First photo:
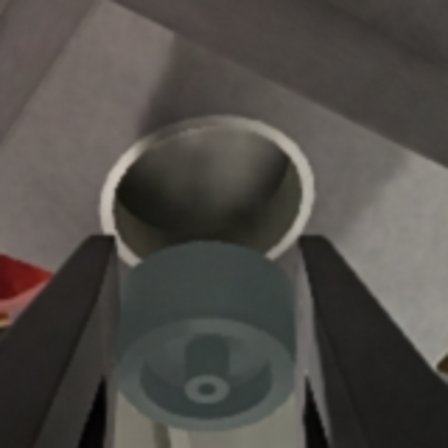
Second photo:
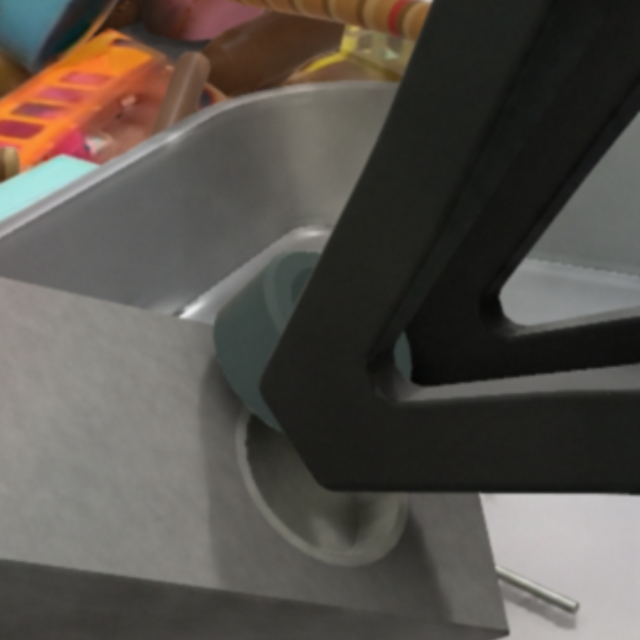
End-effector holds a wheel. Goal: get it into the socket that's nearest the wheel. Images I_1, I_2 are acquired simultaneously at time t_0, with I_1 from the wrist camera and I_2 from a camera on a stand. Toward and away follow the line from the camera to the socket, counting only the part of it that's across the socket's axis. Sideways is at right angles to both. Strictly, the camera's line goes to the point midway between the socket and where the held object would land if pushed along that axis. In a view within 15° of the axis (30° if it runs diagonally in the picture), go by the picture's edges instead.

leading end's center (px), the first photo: (207, 300)
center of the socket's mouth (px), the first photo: (208, 204)
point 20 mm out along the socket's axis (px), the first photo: (236, 335)
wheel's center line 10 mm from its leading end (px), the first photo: (206, 370)
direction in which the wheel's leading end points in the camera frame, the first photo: [-0.01, -0.57, 0.82]
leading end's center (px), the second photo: (281, 370)
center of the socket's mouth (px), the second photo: (323, 467)
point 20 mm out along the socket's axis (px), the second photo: (440, 396)
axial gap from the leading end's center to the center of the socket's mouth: 0.27 cm
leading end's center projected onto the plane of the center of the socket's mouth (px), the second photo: (268, 380)
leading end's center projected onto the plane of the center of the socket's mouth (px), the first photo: (204, 283)

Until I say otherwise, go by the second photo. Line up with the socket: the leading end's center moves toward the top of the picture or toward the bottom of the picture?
down

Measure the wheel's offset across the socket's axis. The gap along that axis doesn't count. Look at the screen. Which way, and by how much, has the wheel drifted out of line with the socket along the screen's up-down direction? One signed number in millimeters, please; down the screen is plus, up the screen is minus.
-12.3 mm

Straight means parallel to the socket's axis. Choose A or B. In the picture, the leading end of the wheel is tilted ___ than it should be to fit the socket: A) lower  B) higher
A

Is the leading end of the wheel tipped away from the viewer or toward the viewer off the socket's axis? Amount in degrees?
toward, 8 degrees
